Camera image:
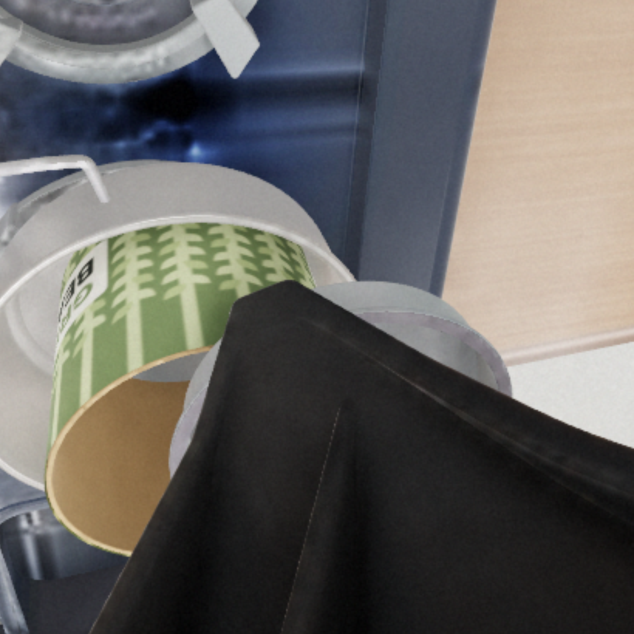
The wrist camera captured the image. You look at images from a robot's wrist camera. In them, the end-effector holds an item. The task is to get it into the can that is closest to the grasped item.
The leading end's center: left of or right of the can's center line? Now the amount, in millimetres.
Right, 26.5 mm

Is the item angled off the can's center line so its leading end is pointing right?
Yes

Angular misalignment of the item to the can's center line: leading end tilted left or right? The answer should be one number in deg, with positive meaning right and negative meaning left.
3.5

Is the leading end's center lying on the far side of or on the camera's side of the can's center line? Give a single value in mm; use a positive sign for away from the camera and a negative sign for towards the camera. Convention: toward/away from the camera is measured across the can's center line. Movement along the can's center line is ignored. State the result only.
-12.5

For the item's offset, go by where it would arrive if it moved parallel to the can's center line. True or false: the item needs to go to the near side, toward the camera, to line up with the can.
False

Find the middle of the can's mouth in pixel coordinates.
[211, 459]

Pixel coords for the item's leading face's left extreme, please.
[186, 434]

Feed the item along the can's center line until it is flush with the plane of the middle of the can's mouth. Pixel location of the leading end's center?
[331, 379]
